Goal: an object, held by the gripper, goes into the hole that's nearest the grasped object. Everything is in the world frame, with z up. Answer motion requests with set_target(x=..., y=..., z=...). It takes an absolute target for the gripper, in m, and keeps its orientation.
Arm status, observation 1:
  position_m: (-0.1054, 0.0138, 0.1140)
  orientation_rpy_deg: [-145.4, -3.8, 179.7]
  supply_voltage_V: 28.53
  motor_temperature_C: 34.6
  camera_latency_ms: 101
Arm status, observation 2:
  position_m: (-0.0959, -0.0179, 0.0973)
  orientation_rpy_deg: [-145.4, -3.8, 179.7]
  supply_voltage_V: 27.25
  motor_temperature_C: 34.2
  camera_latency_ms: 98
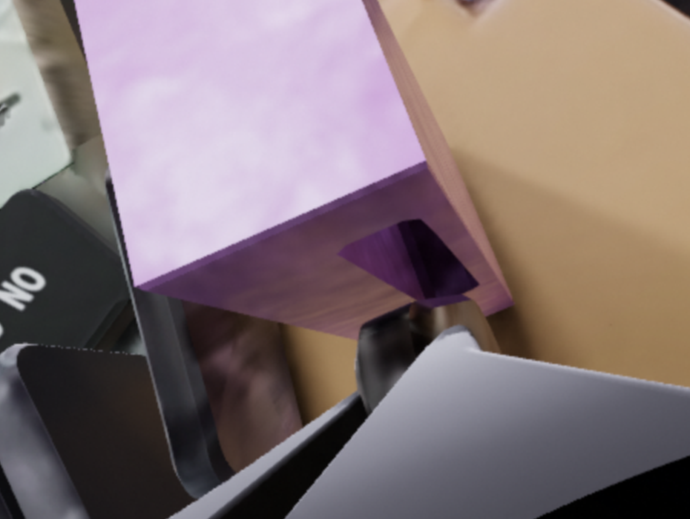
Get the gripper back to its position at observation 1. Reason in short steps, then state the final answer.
Now at (-0.0959, -0.0179, 0.0973)
Move by (-0.0095, 0.0317, 0.0167)
x: -0.0959 - 0.0095 = -0.1054
y: -0.0179 + 0.0317 = 0.0138
z: 0.0973 + 0.0167 = 0.1140
=> set_target(x=-0.1054, y=0.0138, z=0.1140)
